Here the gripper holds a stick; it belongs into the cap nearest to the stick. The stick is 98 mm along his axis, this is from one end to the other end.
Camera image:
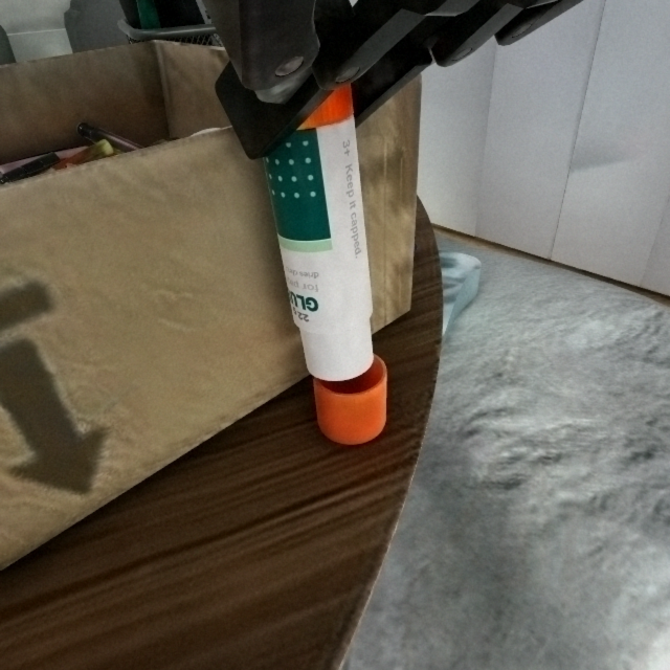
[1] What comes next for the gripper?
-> Tilt the stick's rear end 4° right and 5° closer to the camera, pivoting on its lower end. Move the stick 3 mm right. Then push it straight in.
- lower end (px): [339, 360]
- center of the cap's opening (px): [349, 370]
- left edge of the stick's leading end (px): [306, 364]
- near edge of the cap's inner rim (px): [351, 393]
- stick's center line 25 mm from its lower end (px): [330, 297]
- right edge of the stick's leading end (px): [373, 357]
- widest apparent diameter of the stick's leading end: 67 px
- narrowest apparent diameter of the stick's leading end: 37 px
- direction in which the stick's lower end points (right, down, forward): [0.12, 0.84, 0.52]
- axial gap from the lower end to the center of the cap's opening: 5 mm
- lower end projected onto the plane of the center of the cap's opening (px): [340, 370]
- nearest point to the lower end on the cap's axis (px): [348, 360]
